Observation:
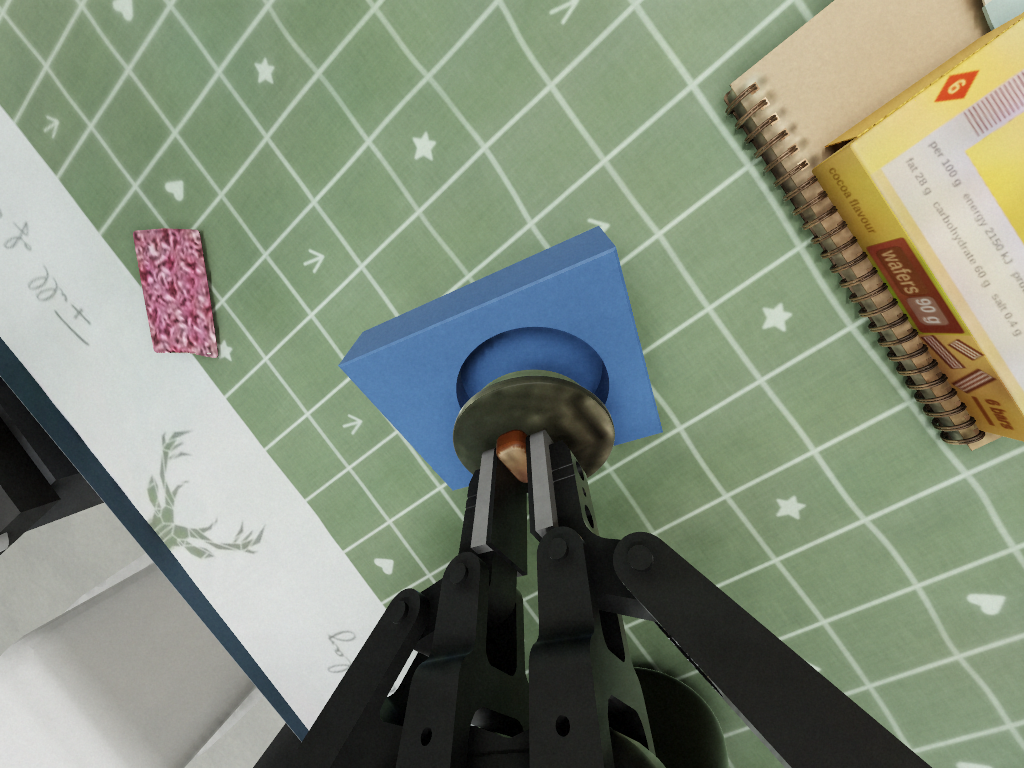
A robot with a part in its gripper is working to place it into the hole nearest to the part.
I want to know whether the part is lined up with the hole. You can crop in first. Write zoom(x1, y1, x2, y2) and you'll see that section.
zoom(320, 260, 620, 560)
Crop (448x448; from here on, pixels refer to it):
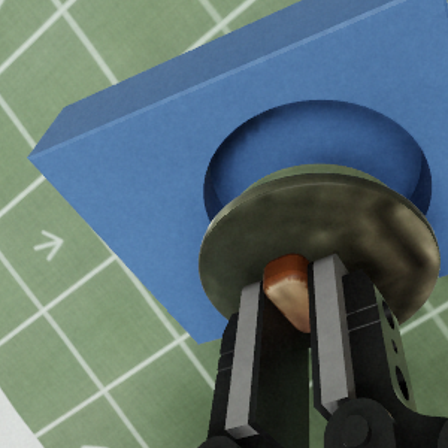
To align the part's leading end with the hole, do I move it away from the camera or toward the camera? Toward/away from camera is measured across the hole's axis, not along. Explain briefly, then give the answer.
Leading end at [316, 237], hole at [316, 201]
Gap along the axis ≈ 10.3 mm
Pushed straight in, it lands at [315, 212]
Its miss has a component of 11.2 px away from the camera
Scale that way ≈ 2.73 px/mm
Offset = 11.2 / 2.73 = 4.1 mm
So: toward
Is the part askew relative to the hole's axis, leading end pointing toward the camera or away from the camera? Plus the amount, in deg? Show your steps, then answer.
If it were straight, the part would be seen about 43° from end-on
It's seen about 44° from end-on
Its back end leans 44 - 43 = 1° away from the camera, so its leading end points toward the camera
So: toward, 1°
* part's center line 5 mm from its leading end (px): [317, 250]
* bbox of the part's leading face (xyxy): [225, 162, 408, 297]
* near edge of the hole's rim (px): [311, 100]
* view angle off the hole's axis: 39°
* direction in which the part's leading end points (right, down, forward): [0.02, -0.61, 0.79]
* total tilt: 0°
